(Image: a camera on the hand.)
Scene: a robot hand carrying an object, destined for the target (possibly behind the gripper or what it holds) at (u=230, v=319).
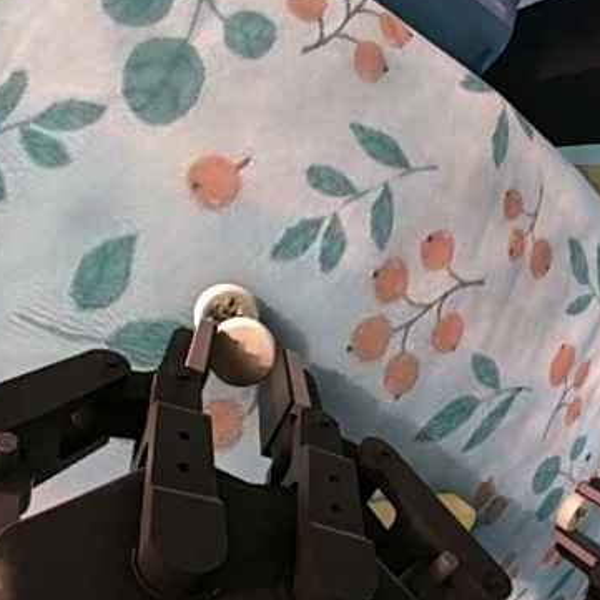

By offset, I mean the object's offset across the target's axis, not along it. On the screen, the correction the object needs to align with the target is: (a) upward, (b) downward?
(a) upward
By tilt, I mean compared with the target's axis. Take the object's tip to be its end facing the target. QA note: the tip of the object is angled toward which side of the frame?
Right
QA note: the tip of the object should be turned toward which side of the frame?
Left
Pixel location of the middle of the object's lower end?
(240,348)
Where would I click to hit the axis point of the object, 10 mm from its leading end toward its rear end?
(242,356)
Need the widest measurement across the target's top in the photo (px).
64 px
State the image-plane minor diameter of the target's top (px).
60 px
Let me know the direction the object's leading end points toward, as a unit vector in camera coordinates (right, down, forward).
[-0.07, -0.17, 0.98]
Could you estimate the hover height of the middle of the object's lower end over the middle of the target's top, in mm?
4.0 mm
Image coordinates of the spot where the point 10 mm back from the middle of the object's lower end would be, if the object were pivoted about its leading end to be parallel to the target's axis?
(247,356)
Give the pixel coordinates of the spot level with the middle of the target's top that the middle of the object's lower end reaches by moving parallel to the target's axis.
(237,345)
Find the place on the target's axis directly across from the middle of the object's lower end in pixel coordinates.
(232,321)
